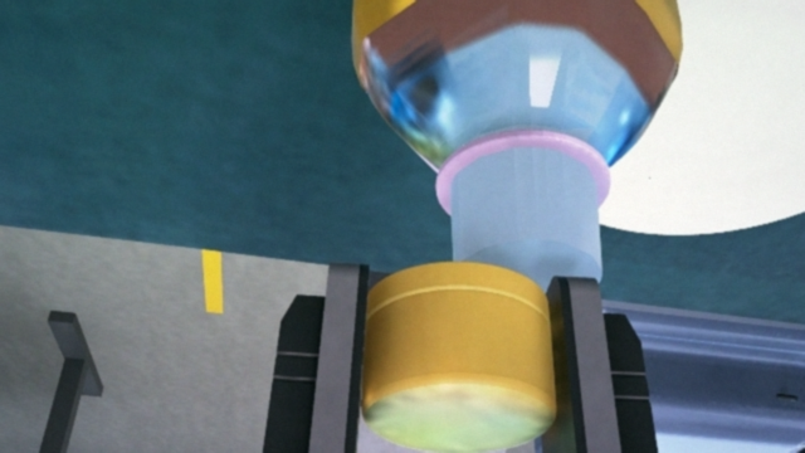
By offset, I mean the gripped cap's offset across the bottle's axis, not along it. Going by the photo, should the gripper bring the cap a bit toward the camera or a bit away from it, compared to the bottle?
A bit away from the camera, 5 mm.
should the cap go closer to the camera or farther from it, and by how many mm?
farther from the camera, 5 mm
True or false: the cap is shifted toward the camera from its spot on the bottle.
True
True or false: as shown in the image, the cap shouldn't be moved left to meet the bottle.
True
